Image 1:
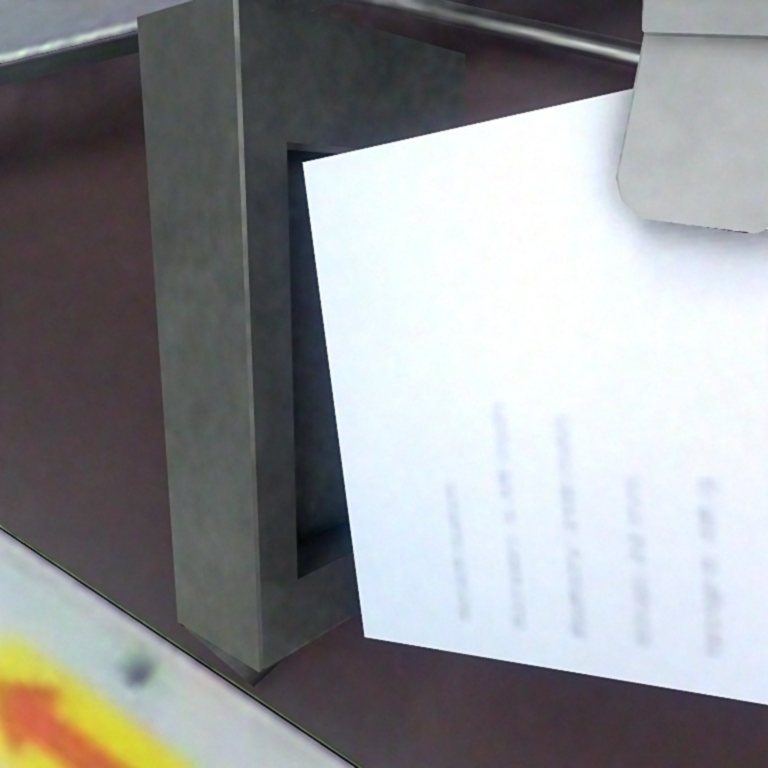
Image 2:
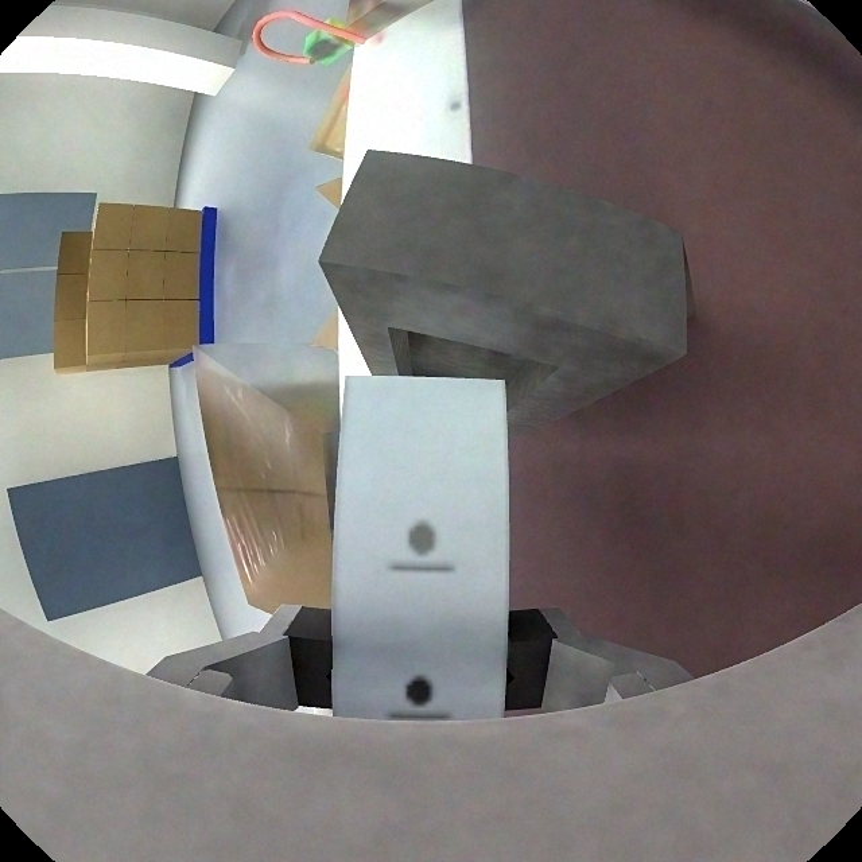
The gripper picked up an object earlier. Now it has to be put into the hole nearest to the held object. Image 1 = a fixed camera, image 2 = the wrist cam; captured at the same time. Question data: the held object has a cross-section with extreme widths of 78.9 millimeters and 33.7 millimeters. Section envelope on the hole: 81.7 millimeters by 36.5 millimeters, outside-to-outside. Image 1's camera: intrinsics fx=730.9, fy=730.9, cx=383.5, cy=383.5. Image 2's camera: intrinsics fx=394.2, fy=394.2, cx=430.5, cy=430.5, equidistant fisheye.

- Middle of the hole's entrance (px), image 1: [359, 361]
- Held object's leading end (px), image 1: [385, 391]
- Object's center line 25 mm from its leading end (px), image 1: [516, 387]
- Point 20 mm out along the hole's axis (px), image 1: [440, 375]
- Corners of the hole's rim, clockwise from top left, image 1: [286, 141], [418, 154], [413, 521], [297, 579]
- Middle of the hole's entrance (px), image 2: [457, 391]
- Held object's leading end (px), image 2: [422, 429]
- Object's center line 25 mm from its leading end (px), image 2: [420, 512]
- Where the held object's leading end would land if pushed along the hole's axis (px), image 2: [432, 387]
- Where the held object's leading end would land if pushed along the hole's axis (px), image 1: [332, 380]
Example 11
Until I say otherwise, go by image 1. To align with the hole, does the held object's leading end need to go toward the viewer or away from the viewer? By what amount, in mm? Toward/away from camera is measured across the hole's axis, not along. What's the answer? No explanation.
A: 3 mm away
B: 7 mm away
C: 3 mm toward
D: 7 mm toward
B
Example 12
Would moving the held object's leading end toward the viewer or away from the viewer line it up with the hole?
Away
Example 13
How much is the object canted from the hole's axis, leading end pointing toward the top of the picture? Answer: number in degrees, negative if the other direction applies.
-12
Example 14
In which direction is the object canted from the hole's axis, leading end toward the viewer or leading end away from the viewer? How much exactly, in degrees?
9 degrees toward
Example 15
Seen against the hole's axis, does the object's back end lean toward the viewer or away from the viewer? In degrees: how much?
9 degrees away
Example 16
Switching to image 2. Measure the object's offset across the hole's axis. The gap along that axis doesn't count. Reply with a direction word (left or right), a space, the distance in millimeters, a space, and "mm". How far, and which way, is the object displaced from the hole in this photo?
left 8 mm
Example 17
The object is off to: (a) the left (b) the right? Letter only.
a
